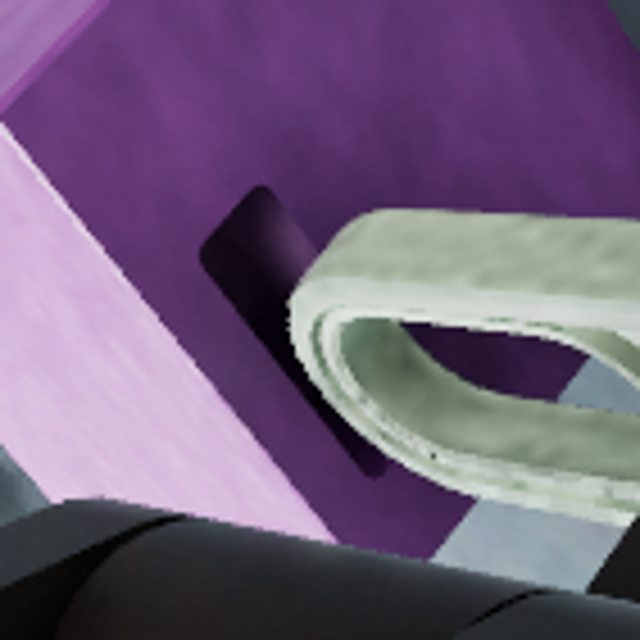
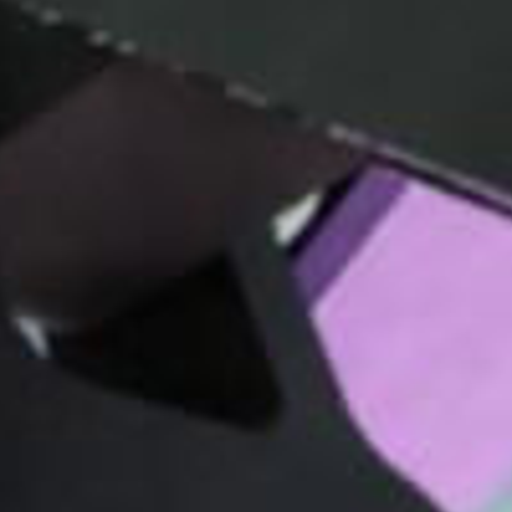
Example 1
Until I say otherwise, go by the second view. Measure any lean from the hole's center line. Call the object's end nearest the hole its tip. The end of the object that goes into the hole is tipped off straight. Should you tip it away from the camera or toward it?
toward

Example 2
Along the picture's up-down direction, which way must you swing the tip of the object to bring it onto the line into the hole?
Upward

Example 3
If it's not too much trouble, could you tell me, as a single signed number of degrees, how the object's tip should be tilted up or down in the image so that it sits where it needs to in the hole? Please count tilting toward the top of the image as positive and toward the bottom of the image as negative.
+8°
